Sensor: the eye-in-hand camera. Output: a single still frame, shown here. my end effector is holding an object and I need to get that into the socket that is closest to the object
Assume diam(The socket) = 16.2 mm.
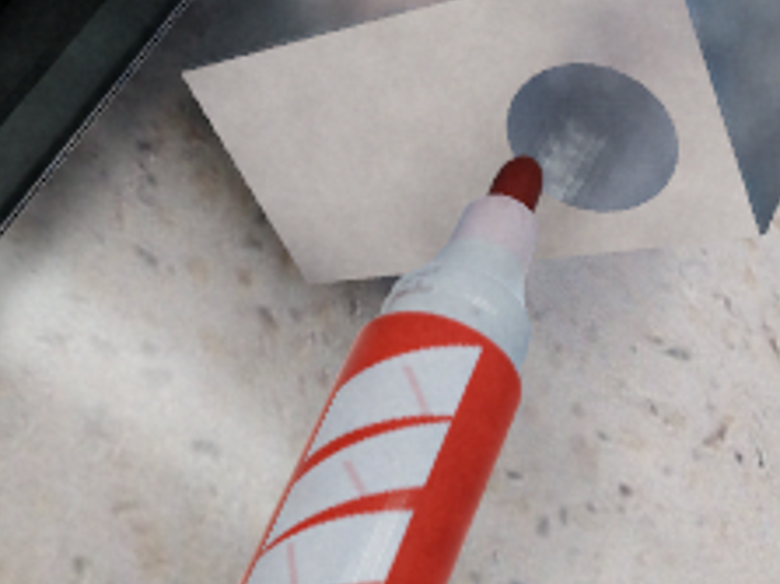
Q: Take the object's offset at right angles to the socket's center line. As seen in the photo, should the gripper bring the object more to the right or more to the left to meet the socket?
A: It should bring it more to the right.

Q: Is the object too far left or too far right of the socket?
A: left

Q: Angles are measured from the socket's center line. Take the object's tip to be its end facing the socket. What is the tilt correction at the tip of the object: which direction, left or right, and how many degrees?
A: Right, 5°

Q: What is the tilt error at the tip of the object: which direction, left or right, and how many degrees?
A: Left, 5°

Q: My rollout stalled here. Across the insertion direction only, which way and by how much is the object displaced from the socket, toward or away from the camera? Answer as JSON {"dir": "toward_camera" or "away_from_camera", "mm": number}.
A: {"dir": "away_from_camera", "mm": 4}

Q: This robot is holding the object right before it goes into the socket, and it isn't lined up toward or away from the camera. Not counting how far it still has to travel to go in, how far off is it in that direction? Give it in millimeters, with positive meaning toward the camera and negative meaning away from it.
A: -4 mm
